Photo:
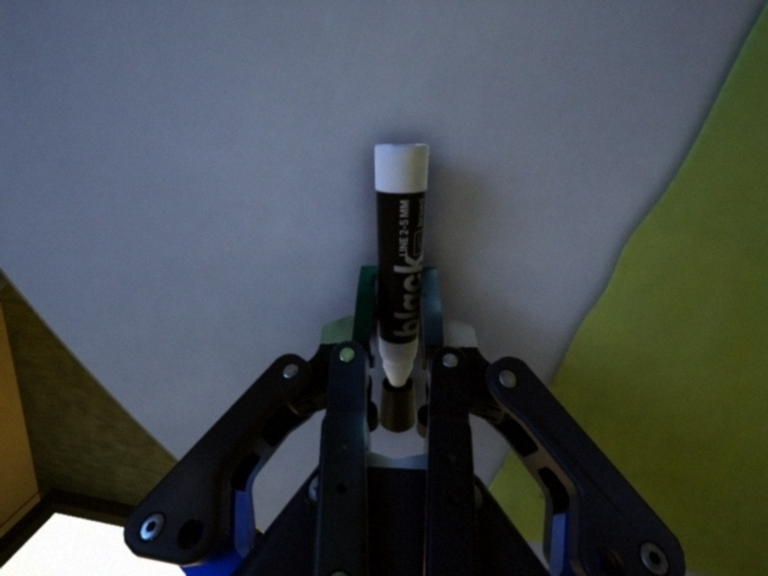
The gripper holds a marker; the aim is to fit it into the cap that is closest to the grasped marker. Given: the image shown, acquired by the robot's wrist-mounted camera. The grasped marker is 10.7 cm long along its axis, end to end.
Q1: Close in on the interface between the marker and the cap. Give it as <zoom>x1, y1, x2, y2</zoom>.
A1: <zoom>330, 300, 480, 450</zoom>
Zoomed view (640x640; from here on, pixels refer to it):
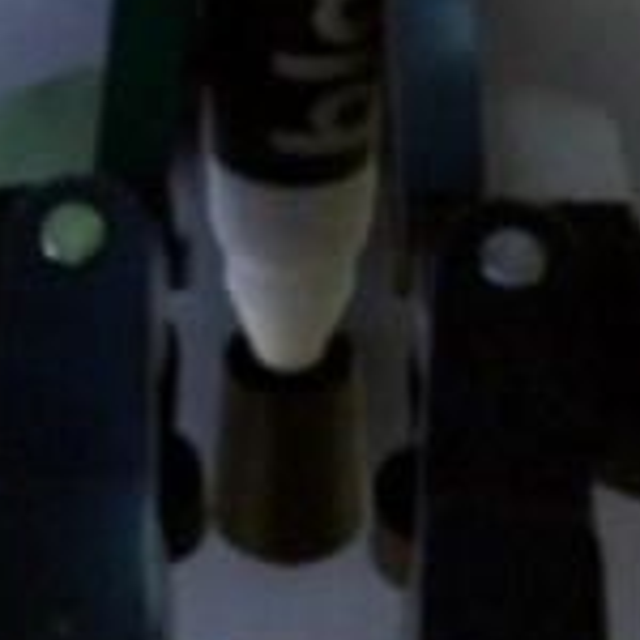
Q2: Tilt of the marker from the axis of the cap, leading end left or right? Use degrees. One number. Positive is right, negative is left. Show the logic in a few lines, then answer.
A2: Leading end at (288, 345)
30 mm back along its center line: (291, 128)
If it were straight, that would be at (291, 117)
The difference has a component of 0.8 px right
At about 9.26 px/mm, that's 0.8 / 9.26 = 0.1 mm
Its back end leans asin(0.1 / 30) = 0° that way
Answer: 0
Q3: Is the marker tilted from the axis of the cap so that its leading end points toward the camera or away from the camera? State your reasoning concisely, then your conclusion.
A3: Leading end at (288, 345)
30 mm back along its center line: (291, 128)
If it were straight, that would be at (291, 117)
The difference has a component of 10.3 px toward the camera
At about 4.39 px/mm, that's 10.3 / 4.39 = 2.3 mm
Its back end leans asin(2.3 / 30) = 4° that way, so its leading end points away from the camera
Answer: Away
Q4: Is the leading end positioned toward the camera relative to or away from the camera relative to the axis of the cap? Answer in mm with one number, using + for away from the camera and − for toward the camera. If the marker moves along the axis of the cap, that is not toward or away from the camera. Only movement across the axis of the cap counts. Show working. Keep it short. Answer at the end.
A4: Leading end at (288, 345), cap at (289, 356)
Gap along the axis ≈ 2.7 mm
Pushed straight in, it lands at (288, 365)
Its miss has a component of 8.8 px toward the camera
Scale that way ≈ 5.4 px/mm
Offset = 8.8 / 5.4 = 1.6 mm
Answer: -1.6
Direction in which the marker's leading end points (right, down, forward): [0.01, 0.90, 0.43]
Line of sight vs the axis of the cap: 53°
